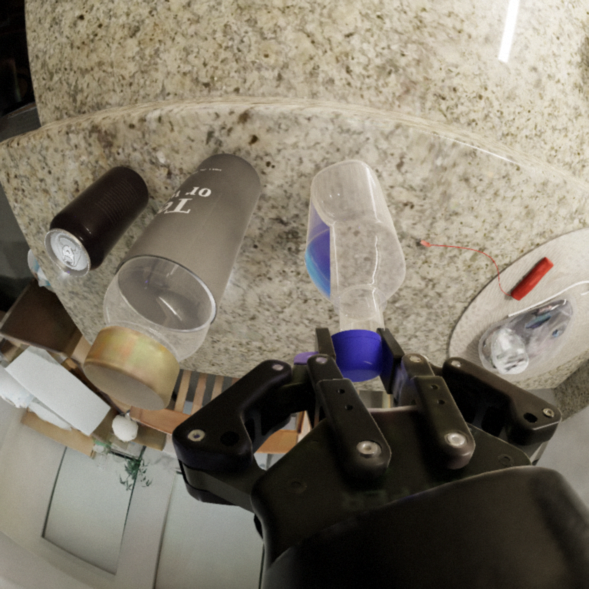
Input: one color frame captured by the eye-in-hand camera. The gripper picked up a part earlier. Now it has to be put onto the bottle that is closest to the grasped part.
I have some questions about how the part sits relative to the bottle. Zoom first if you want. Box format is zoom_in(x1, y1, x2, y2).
zoom_in(280, 310, 400, 430)
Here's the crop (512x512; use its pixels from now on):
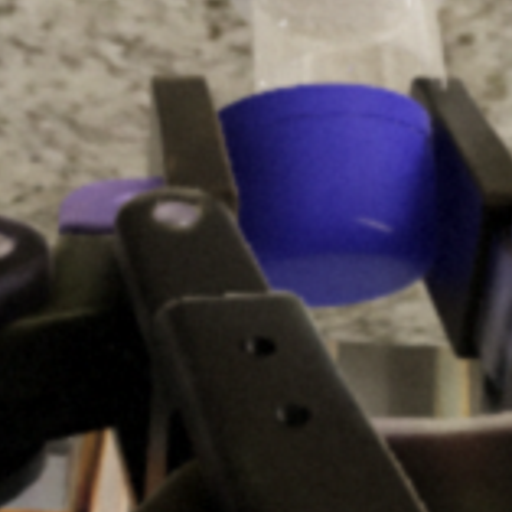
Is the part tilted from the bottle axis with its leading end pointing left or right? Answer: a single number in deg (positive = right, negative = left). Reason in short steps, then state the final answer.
Leading end at [314, 133]
10 mm back along its center line: [318, 206]
If it were straight, that would be at [317, 199]
The difference has a component of 0.9 px right
At about 8.06 px/mm, that's 0.9 / 8.06 = 0.1 mm
Its rear end leans asin(0.1 / 10) = 1° that way, so its leading end points left
=> -1
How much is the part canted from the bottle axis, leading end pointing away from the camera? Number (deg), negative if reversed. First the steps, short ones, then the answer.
Leading end at [314, 133]
10 mm back along its center line: [318, 206]
If it were straight, that would be at [317, 199]
The difference has a component of 8.8 px away from the camera
At about 4.31 px/mm, that's 8.8 / 4.31 = 2.0 mm
Its rear end leans asin(2.0 / 10) = 12° that way, so its leading end points towards the camera
=> -12
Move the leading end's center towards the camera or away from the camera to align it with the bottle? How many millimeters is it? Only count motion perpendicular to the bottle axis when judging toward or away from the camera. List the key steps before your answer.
Leading end at [314, 133], bottle at [351, 96]
Gap along the axis ≈ 5.4 mm
Pushed straight on, it lands at [312, 99]
Its miss has a component of 0.1 px away from the camera
Scale that way ≈ 4.62 px/mm
Offset = 0.1 / 4.62 = 0.0 mm
=> 0.0 mm
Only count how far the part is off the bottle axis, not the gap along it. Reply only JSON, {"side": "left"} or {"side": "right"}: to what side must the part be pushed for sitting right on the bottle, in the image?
{"side": "right"}
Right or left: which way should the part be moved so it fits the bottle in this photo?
right
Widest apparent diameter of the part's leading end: 233 px
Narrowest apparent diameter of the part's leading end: 94 px
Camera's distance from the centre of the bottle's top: 16.7 cm
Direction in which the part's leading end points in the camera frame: [0.03, -0.84, 0.54]
